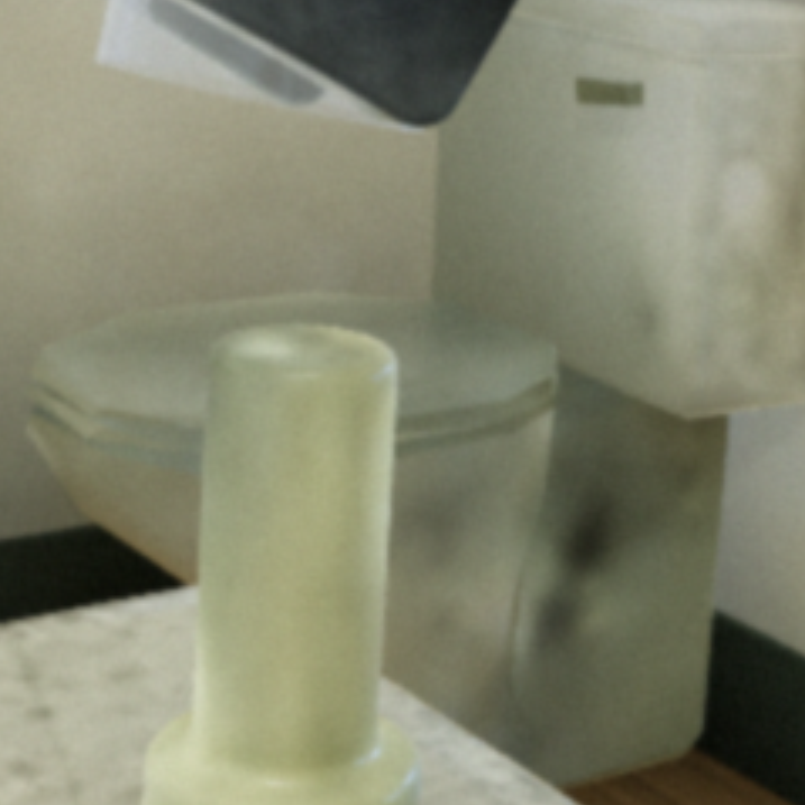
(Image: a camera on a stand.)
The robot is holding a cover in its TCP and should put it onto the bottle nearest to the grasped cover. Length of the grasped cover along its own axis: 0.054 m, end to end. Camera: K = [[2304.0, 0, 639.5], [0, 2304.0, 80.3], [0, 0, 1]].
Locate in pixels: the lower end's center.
(260, 95)
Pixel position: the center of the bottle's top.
(303, 345)
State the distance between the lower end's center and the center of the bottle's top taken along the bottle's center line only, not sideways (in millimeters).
15.5 mm
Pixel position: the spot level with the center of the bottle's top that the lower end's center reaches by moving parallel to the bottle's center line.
(247, 330)
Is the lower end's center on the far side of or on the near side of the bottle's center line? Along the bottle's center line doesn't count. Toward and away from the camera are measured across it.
Far side
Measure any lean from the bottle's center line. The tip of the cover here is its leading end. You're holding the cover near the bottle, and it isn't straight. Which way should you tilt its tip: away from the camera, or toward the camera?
away
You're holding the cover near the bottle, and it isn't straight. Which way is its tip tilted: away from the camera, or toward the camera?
toward
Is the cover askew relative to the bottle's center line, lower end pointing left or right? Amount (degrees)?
Left, 9°
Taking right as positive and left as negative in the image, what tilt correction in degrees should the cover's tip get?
9°
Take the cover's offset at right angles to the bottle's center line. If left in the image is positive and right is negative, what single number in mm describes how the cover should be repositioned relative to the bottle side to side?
-3.6 mm
